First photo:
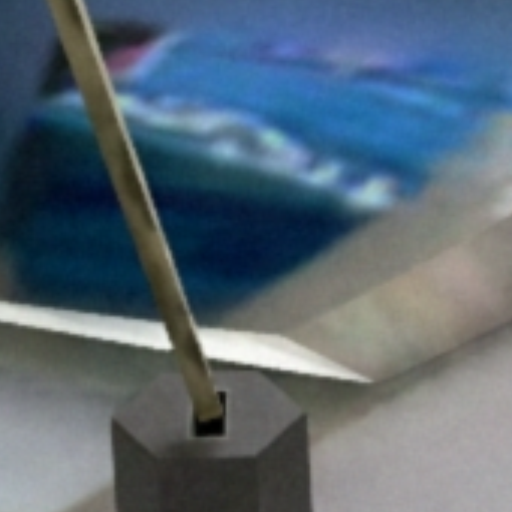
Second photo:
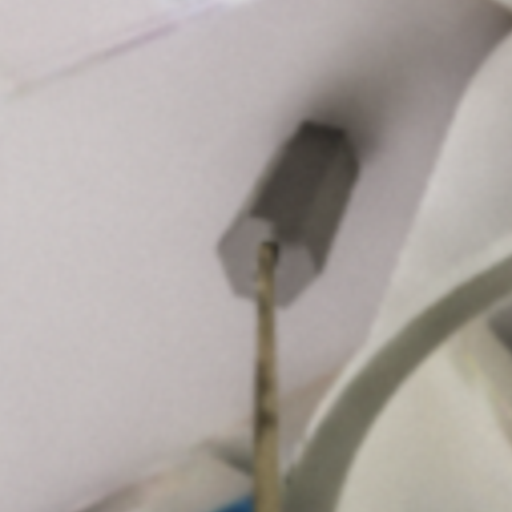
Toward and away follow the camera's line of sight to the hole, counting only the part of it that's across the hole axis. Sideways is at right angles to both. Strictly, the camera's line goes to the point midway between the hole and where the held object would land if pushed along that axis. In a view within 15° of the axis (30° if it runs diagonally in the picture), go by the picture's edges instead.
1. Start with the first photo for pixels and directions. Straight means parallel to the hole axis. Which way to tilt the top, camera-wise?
Away from the camera.

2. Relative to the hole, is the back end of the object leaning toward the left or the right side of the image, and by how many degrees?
Toward the left side, 13 degrees

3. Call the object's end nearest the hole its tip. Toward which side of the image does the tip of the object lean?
Right

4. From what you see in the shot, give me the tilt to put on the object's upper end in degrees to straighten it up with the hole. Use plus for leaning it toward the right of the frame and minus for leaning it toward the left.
13°

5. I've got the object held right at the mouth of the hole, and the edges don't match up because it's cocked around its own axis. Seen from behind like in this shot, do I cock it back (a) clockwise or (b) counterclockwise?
a

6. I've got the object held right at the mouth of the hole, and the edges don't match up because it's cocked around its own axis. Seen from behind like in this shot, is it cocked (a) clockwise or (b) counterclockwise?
b

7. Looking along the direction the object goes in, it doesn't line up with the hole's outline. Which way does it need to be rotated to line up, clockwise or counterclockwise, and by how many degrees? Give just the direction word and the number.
clockwise 9

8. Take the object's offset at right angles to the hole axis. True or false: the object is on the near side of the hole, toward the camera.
True
